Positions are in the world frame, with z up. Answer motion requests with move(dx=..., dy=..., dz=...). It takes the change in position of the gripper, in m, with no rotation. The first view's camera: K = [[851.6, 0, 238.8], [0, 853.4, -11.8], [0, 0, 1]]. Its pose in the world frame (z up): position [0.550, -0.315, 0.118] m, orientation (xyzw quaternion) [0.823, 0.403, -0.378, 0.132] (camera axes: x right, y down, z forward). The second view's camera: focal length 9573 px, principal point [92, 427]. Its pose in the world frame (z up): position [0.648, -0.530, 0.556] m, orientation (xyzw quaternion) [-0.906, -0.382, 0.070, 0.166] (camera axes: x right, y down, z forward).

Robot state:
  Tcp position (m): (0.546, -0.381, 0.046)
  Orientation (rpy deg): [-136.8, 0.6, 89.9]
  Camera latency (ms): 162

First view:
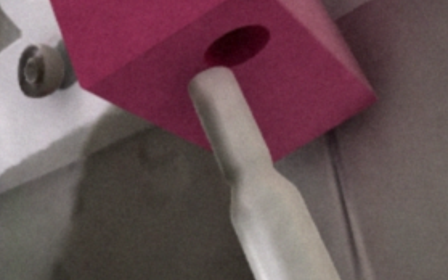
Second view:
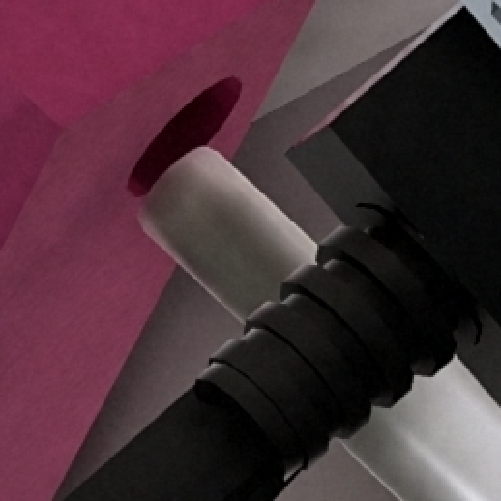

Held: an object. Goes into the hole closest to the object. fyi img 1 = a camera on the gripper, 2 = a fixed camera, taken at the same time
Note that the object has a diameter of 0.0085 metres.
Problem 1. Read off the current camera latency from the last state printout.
162 ms

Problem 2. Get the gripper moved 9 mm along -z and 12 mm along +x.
move(dx=0.012, dy=0.000, dz=-0.009)
